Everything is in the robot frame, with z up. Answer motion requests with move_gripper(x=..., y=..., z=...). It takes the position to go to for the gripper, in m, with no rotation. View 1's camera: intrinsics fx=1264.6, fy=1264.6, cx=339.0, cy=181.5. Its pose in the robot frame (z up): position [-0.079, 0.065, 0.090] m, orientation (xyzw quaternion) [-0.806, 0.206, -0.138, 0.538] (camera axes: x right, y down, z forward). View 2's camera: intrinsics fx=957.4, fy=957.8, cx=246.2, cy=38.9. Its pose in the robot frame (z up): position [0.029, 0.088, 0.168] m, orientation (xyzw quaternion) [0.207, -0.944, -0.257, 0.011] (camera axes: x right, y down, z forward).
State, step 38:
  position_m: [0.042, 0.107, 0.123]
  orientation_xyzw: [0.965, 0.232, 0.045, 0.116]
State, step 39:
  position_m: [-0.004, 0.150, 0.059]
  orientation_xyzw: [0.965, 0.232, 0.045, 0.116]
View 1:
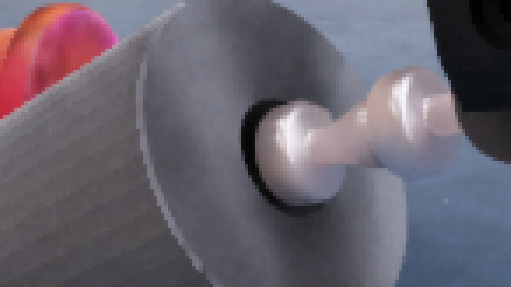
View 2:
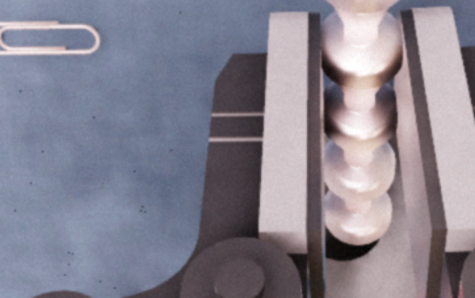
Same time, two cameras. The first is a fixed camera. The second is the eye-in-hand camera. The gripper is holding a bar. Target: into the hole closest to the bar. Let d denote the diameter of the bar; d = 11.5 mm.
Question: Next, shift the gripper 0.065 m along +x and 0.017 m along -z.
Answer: move_gripper(x=0.061, y=0.150, z=0.042)
